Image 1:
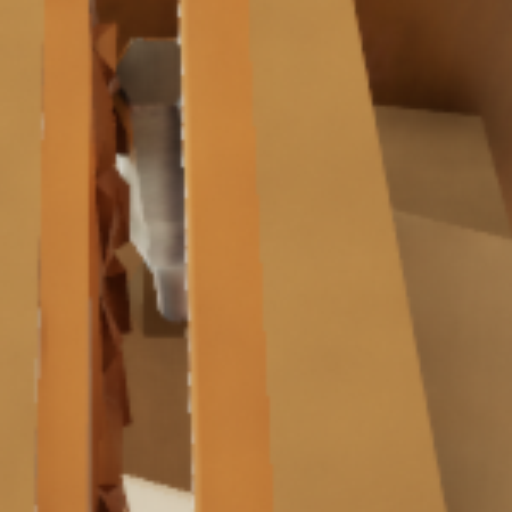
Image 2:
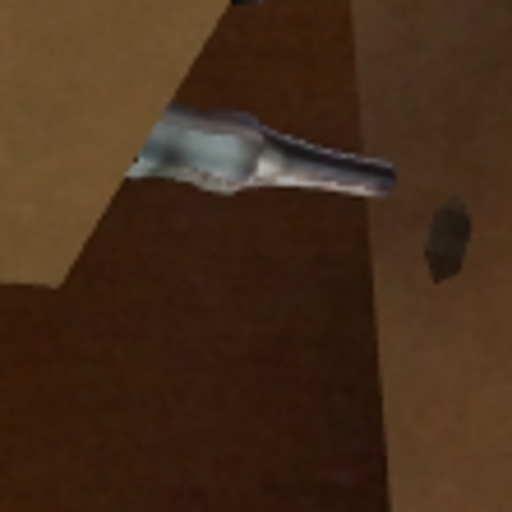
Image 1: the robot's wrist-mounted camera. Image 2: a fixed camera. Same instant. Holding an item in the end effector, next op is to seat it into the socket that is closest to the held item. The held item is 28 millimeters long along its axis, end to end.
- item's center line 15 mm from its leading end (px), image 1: (166, 193)
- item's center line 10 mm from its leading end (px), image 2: (246, 154)
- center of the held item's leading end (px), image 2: (389, 181)

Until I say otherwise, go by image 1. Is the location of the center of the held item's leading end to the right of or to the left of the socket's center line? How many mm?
right, 0.6 mm
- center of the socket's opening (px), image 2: (447, 238)
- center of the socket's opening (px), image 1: (168, 297)
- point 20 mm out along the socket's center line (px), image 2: (159, 175)
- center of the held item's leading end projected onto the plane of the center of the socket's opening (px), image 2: (467, 200)
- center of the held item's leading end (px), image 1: (177, 306)

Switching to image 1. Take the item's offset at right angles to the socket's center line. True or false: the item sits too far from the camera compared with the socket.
False

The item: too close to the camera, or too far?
Too close
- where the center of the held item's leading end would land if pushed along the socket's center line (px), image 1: (175, 344)

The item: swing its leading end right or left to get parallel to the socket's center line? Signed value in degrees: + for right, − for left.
-4

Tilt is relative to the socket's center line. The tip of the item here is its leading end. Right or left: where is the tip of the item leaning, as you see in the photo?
right
